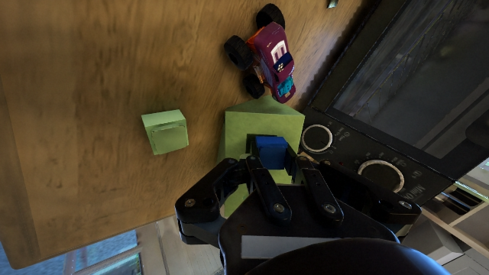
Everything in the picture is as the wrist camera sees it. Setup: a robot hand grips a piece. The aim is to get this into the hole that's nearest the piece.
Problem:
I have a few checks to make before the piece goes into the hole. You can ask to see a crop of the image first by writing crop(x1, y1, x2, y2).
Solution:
crop(230, 100, 330, 200)
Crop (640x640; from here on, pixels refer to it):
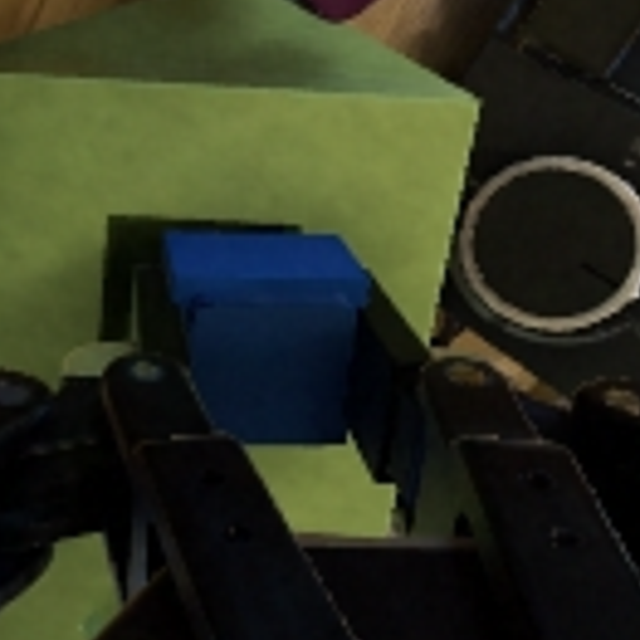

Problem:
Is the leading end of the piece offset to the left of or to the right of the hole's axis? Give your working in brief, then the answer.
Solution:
Leading end at [244, 312], hole at [195, 308]
Gap along the axis ≈ 1.5 mm
Pushed straight in, it lands at [243, 309]
Its miss has a component of 45.7 px to the right
Scale that way ≈ 5.32 px/mm
Offset = 45.7 / 5.32 = 8.6 mm
So: Right

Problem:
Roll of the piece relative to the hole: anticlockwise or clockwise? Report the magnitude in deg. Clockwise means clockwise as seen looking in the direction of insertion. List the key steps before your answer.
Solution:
Across its leading end, its midline runs from [159, 311] to [329, 313]
Matched to the hole, that would run from [159, 308] to [329, 316]
So it's rolled about 2° anticlockwise
So: Anticlockwise, 2°

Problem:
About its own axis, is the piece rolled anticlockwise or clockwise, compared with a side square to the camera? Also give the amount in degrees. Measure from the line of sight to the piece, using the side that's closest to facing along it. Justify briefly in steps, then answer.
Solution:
Across its leading end, its midline runs from [159, 311] to [329, 313]
Square to the camera, that would run from [164, 341] to [326, 283]
So it's rolled about 23° clockwise
So: Clockwise, 23°
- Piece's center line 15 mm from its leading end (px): [258, 351]
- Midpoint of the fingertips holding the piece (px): [245, 314]
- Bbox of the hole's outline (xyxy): [96, 214, 302, 395]
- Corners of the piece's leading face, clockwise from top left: [163, 231], [339, 233], [319, 388], [155, 386]
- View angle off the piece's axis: 28°
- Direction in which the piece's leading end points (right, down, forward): [-0.01, -0.37, 0.93]
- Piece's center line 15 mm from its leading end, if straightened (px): [257, 351]
